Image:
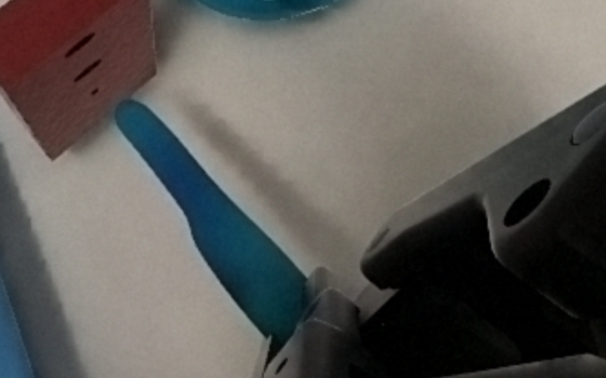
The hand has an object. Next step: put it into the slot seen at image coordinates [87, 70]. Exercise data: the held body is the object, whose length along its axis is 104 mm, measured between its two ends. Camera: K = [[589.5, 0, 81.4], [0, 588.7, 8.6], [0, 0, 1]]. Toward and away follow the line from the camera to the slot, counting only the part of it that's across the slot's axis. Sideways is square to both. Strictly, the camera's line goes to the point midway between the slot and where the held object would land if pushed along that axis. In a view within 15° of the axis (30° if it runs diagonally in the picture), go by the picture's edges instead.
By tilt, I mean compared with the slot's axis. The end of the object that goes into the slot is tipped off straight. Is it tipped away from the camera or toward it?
away

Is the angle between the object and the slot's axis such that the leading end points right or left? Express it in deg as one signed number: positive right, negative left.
2

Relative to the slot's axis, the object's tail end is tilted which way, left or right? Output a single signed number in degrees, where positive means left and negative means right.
2

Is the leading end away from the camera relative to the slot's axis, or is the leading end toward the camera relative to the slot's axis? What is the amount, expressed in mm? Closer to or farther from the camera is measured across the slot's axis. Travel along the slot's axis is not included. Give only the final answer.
9.5 mm toward

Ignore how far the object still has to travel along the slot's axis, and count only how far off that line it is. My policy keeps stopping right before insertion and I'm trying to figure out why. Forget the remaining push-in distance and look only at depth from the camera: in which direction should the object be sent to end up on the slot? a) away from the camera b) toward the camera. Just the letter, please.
a
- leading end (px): [121, 103]
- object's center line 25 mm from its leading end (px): [163, 153]
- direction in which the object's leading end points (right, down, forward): [-0.45, -0.47, 0.76]
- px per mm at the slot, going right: 2.8
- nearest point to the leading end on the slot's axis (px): [126, 111]
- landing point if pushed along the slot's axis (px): [81, 61]
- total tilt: 21°
